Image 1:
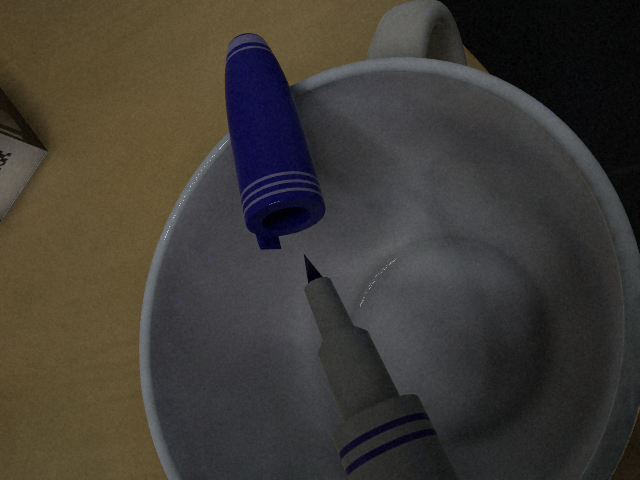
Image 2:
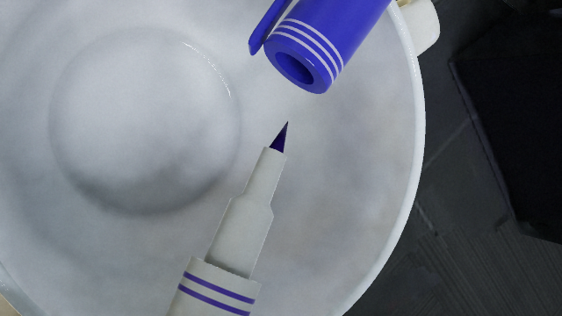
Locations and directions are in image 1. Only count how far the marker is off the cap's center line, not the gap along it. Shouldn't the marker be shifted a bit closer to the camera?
No
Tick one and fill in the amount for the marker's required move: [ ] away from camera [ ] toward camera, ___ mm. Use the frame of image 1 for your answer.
Away from camera, 6.4 mm
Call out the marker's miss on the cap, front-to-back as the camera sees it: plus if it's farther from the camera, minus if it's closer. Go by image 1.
-6.4 mm
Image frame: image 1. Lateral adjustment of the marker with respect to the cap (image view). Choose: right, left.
Left
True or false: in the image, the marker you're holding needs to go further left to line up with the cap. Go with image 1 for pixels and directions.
True
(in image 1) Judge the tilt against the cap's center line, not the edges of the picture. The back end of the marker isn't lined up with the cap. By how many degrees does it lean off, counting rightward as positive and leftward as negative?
+9°
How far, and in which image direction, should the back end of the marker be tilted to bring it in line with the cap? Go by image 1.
9° to the left
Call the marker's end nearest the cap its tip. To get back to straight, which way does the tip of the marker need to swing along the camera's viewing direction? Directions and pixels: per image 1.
Toward the camera
